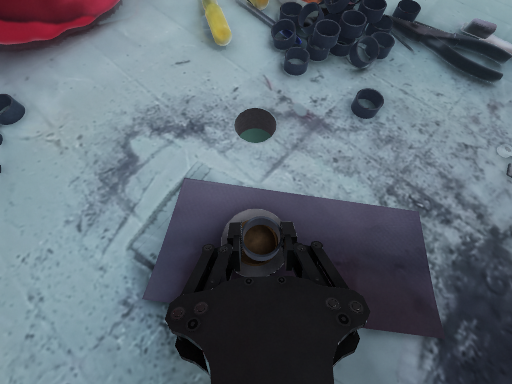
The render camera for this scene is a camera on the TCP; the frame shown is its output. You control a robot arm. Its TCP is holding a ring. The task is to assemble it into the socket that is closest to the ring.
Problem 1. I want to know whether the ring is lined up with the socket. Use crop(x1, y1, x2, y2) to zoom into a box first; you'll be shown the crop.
crop(210, 190, 310, 290)
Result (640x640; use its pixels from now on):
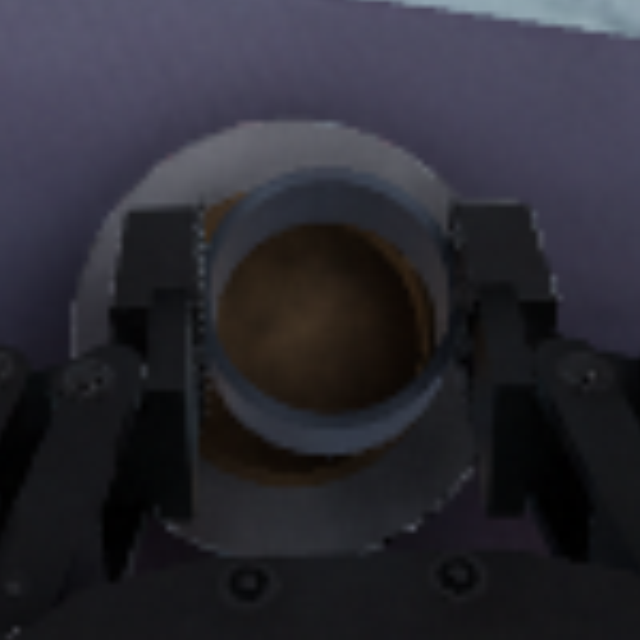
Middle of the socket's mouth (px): (291, 330)
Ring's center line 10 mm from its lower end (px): (328, 303)
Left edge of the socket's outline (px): (155, 330)
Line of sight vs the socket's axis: 9°
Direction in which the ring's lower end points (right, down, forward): [-0.01, 0.46, 0.89]
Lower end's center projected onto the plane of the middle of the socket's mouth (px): (325, 332)
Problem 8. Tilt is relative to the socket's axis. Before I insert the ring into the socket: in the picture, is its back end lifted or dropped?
Lifted
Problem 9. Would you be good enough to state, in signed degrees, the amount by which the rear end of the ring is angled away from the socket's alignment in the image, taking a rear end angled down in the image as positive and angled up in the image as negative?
-6°
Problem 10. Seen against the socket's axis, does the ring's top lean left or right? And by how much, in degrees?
0°
